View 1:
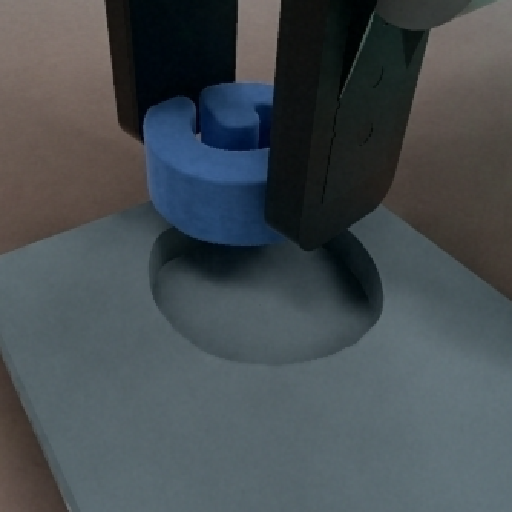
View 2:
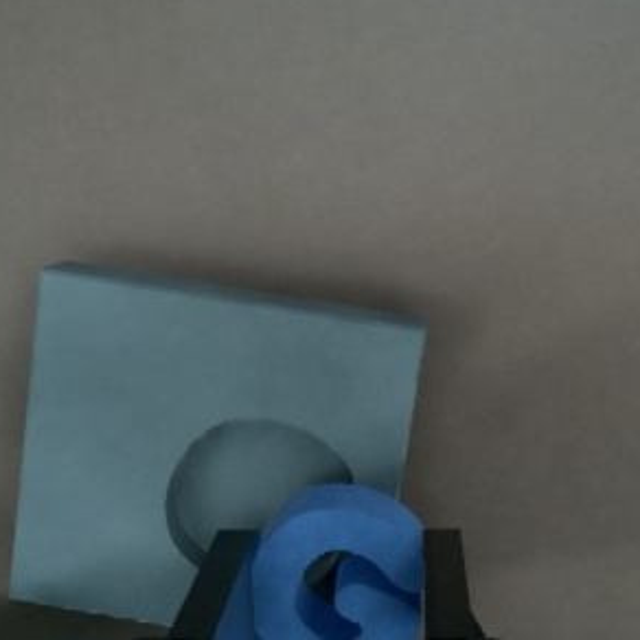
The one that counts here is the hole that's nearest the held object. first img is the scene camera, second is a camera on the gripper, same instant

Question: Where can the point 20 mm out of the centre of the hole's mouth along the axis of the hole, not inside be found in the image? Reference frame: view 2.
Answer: [239, 550]
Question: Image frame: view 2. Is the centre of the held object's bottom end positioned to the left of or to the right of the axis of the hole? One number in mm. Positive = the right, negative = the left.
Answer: 18
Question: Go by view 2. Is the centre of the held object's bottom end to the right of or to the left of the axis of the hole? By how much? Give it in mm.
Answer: right, 18 mm
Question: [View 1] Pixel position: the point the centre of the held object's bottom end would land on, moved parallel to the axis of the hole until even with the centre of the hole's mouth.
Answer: [238, 199]
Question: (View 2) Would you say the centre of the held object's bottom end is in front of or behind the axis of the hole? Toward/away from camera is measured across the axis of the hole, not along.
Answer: behind
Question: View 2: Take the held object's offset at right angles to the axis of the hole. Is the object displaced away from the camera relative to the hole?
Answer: Yes
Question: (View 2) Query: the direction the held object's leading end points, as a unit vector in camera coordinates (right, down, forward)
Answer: [0.05, -0.17, 0.98]
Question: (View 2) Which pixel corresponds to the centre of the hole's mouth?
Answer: [259, 504]
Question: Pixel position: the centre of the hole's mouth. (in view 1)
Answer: [261, 272]
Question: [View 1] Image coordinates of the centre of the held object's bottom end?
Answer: [238, 188]
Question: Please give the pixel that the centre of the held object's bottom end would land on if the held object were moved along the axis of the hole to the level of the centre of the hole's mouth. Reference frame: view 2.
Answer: [343, 554]
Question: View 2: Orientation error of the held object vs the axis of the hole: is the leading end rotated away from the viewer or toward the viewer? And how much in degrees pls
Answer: toward, 1°
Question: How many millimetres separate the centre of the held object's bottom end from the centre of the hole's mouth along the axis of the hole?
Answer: 2 mm
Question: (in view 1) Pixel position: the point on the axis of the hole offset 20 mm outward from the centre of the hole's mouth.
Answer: [269, 161]
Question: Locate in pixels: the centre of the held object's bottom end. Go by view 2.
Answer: [342, 560]
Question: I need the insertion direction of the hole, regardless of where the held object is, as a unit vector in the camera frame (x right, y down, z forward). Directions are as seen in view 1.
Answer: [0.00, 0.75, 0.66]
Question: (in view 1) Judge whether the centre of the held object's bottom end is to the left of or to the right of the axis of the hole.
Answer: left
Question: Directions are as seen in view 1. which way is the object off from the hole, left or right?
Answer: left
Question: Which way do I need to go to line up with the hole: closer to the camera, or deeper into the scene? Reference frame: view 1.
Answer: Closer to the camera.
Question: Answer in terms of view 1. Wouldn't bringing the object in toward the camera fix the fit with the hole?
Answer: Yes
